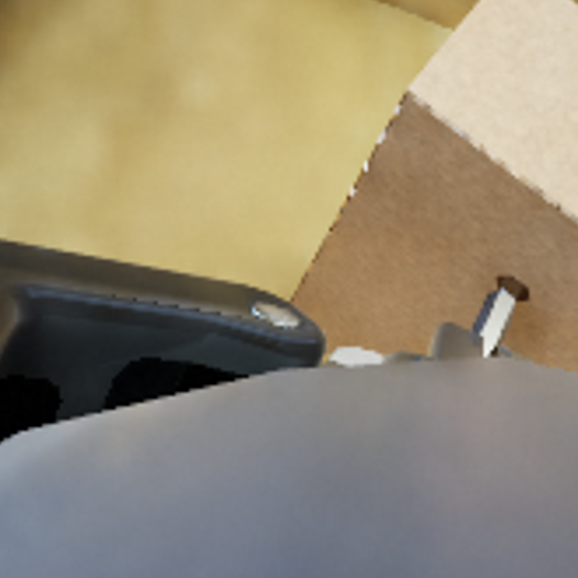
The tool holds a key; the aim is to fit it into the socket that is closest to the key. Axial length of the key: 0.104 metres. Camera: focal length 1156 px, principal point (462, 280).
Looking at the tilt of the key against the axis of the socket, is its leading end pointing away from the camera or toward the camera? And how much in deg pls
Can't tell exactly from this view: probably between 7° toward and 22° away. I'd look again from closer, or from another side.
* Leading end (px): (502, 300)
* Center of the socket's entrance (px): (512, 288)
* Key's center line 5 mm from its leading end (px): (493, 321)
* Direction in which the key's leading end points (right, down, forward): [0.33, -0.68, 0.65]
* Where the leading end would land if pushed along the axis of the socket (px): (514, 283)
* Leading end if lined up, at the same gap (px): (501, 305)
